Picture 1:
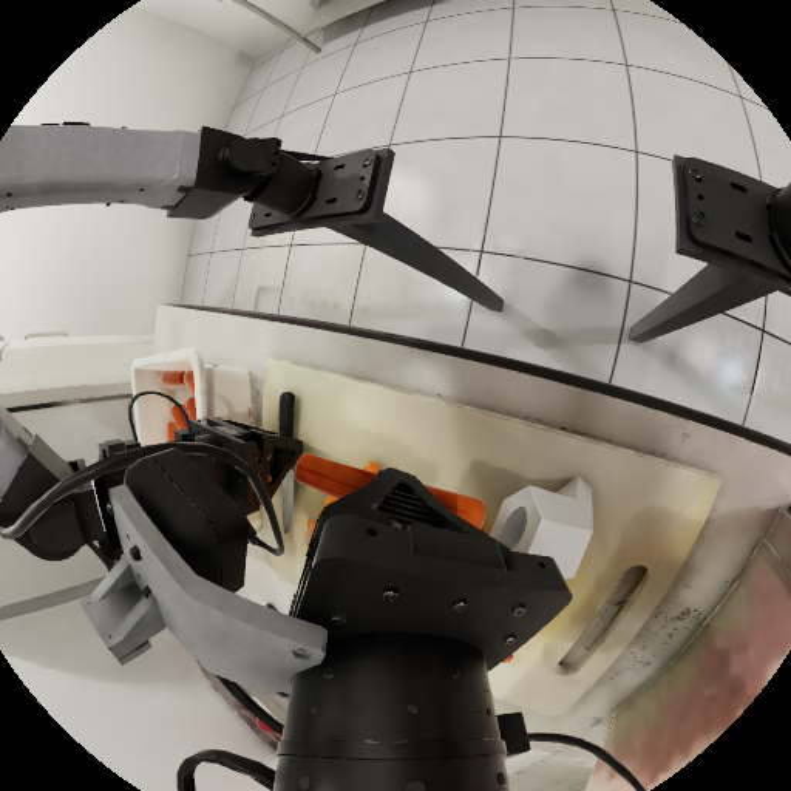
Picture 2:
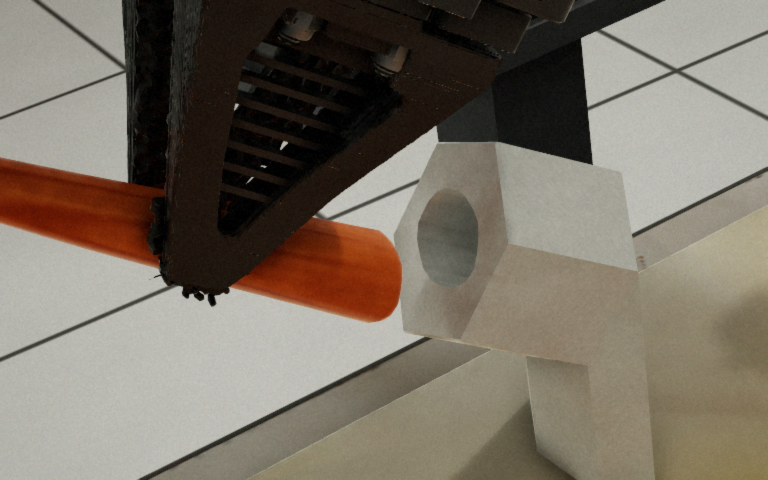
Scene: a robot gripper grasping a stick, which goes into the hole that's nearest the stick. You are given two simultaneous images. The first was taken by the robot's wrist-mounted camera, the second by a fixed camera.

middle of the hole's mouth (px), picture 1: x=511, y=531
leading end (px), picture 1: x=476, y=522
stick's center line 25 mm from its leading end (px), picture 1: x=436, y=511
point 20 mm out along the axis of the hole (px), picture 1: x=479, y=523
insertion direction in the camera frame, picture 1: [0.94, 0.35, 0.06]
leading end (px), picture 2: x=384, y=279
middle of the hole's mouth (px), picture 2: x=448, y=238
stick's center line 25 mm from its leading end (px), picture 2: x=288, y=257
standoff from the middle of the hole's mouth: 16 mm
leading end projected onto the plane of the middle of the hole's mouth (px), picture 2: x=444, y=291
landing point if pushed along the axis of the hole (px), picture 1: x=501, y=529
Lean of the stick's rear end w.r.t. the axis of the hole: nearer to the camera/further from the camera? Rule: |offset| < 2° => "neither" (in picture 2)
neither
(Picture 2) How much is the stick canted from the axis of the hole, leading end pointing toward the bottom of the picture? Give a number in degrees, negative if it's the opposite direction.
+1
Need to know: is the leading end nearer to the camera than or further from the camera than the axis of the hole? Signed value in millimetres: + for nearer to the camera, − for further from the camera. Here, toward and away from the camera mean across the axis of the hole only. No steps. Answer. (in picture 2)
+3
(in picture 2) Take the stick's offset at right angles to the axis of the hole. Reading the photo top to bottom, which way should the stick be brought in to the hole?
Toward the top
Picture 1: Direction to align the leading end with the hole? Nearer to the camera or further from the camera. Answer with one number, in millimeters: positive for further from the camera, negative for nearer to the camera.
-12
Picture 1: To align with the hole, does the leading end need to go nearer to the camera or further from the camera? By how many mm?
nearer, 12 mm
